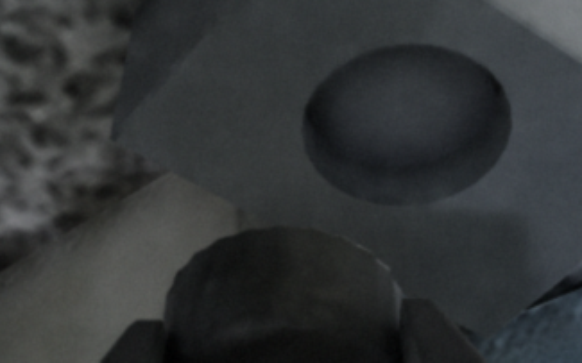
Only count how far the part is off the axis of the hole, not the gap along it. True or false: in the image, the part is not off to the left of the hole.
False
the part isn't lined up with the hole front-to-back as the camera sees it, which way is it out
forward, toward the camera
